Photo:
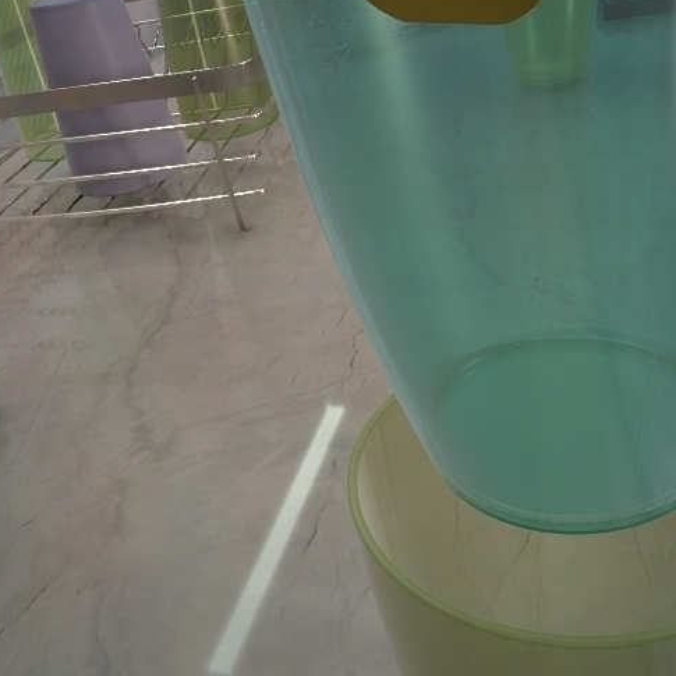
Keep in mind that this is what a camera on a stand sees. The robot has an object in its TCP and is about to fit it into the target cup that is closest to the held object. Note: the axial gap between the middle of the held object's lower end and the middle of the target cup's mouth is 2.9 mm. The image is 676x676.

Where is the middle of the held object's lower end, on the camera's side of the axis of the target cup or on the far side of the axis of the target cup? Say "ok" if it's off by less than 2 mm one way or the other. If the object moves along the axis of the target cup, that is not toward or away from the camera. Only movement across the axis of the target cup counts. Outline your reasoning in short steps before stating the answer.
Lower end at (568, 430), target cup at (558, 457)
Gap along the axis ≈ 2.9 mm
Pushed straight in, it lands at (568, 441)
Its miss has a component of 16.2 px away from the camera
Scale that way ≈ 3.6 px/mm
Offset = 16.2 / 3.6 = 4.5 mm
=> far side

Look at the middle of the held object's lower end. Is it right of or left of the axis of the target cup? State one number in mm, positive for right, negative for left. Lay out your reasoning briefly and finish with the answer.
Lower end at (568, 430), target cup at (558, 457)
Gap along the axis ≈ 2.9 mm
Pushed straight in, it lands at (568, 441)
Its miss has a component of 11.1 px right
Scale that way ≈ 5.58 px/mm
Offset = 11.1 / 5.58 = 2.0 mm
=> +2.0

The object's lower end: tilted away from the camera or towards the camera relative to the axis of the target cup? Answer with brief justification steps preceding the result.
Lower end at (568, 430)
50 mm back along its center line: (546, 188)
If it were straight, that would be at (562, 183)
The difference has a component of 3.8 px towards the camera
At about 2.63 px/mm, that's 3.8 / 2.63 = 1.4 mm
Its back end leans asin(1.4 / 50) = 2° that way, so its lower end points away from the camera
=> away

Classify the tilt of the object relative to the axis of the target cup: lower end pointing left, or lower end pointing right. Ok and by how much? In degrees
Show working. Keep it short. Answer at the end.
Lower end at (568, 430)
50 mm back along its center line: (546, 188)
If it were straight, that would be at (562, 183)
The difference has a component of 16.1 px left
At about 6.72 px/mm, that's 16.1 / 6.72 = 2.4 mm
Its back end leans asin(2.4 / 50) = 3° that way, so its lower end points right
=> 3° right

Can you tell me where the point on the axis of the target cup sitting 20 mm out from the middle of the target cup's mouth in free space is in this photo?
(555, 370)

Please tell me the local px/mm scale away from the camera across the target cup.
3.7

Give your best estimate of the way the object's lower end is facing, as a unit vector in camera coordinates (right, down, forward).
[0.23, 0.82, 0.52]

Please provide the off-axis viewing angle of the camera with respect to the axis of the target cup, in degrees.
48

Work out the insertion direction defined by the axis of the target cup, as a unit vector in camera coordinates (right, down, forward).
[0.18, 0.84, 0.51]

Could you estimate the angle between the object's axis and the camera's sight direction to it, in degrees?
48

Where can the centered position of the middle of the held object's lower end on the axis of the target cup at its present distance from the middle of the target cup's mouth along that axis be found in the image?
(557, 446)
